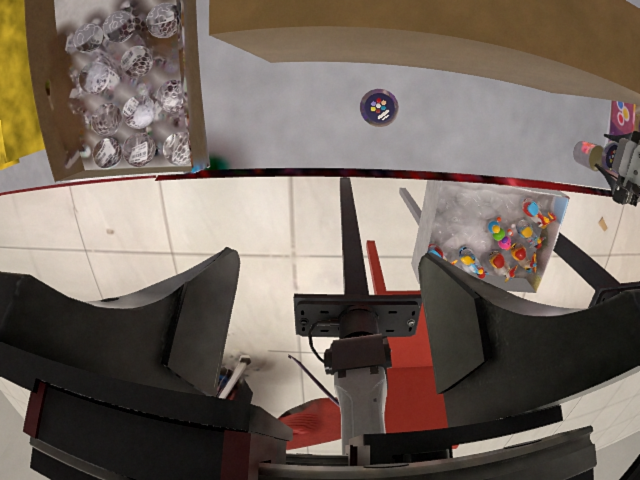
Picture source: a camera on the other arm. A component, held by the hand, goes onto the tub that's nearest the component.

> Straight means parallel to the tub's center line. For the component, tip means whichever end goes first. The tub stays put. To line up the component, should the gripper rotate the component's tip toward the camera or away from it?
Rotate the tip 4° away from the camera.
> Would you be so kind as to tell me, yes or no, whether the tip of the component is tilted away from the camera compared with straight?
No
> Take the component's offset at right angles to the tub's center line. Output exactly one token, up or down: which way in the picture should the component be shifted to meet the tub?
down
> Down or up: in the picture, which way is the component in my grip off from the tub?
up
